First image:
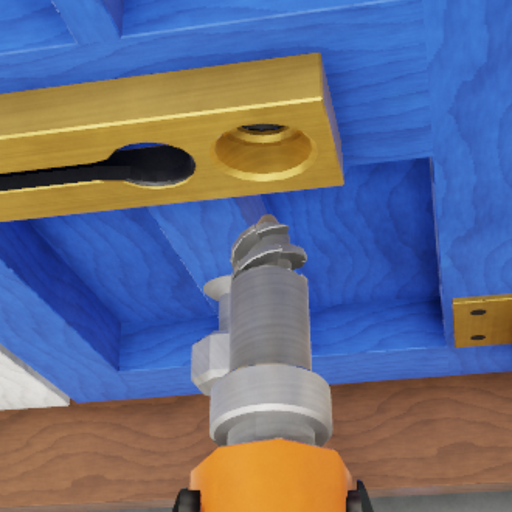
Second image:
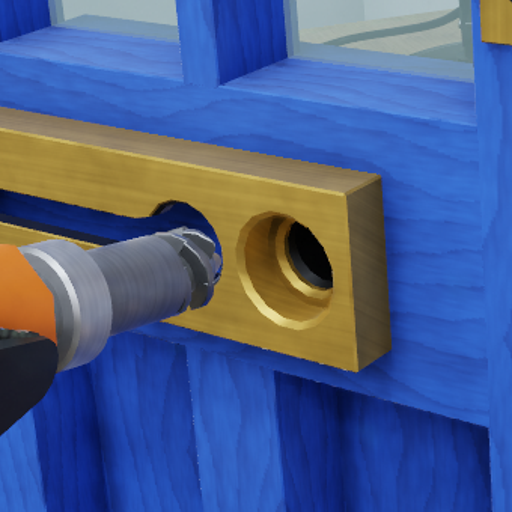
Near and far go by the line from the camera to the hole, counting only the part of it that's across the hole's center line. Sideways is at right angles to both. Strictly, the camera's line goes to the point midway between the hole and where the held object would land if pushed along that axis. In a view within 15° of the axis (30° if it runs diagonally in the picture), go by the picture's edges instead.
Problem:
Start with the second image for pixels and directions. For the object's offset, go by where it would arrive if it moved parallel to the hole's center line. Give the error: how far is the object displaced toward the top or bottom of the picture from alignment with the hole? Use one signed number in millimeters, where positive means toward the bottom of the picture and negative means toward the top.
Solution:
-6.3 mm
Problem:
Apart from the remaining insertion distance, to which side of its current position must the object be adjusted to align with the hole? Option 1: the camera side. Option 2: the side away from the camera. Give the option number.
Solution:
2
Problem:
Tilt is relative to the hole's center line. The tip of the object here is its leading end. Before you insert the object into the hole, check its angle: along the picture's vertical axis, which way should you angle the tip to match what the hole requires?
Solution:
Up
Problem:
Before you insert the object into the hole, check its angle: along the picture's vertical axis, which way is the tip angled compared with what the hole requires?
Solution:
Down
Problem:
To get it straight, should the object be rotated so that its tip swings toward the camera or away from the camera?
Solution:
Toward the camera
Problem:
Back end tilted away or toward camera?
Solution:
toward
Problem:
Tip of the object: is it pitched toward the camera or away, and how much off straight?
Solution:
Away, 6.8°
